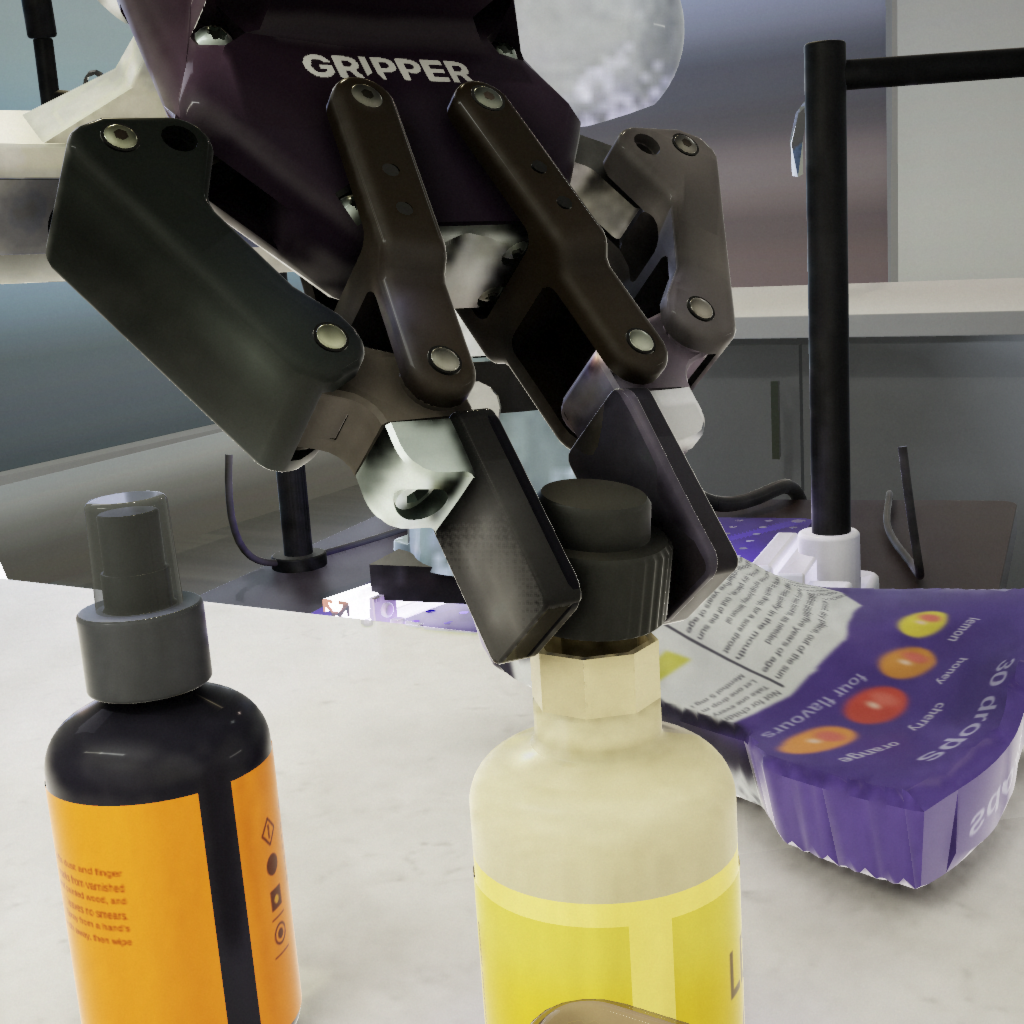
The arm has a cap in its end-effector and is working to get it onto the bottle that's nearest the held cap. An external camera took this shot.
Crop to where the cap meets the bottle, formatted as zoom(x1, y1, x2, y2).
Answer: zoom(440, 420, 710, 690)
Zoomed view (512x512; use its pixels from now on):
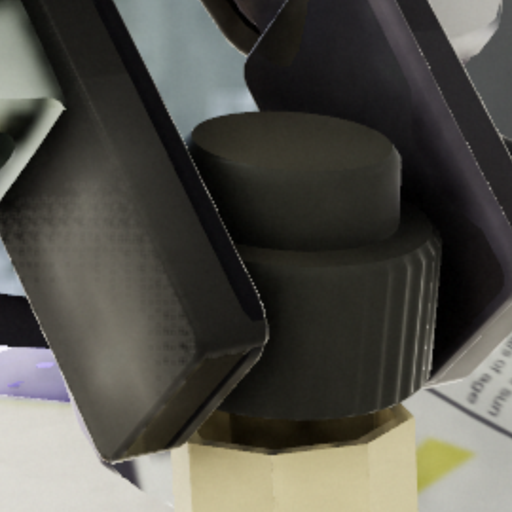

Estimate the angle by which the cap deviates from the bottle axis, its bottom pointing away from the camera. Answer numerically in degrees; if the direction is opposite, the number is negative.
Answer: 6

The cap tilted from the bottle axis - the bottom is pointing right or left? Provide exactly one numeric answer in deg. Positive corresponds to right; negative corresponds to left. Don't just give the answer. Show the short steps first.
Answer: Bottom at [276, 360]
20 mm back along its center line: [292, 146]
If it were straight, that would be at [264, 140]
The difference has a component of 27.2 px right
At about 11.51 px/mm, that's 27.2 / 11.51 = 2.4 mm
Its top leans asin(2.4 / 20) = 7° that way, so its bottom points left
Final answer: -7

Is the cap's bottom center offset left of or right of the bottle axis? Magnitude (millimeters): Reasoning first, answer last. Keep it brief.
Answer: Bottom at [276, 360], bottle at [289, 416]
Gap along the axis ≈ 5.6 mm
Pushed straight on, it lands at [279, 421]
Its miss has a component of 10.7 px left
Scale that way ≈ 11.17 px/mm
Offset = 10.7 / 11.17 = 1.0 mm
Final answer: left, 1.0 mm
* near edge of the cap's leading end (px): [277, 421]
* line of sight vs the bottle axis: 73 degrees
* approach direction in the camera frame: [0.06, 0.98, 0.20]
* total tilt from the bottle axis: 9 degrees
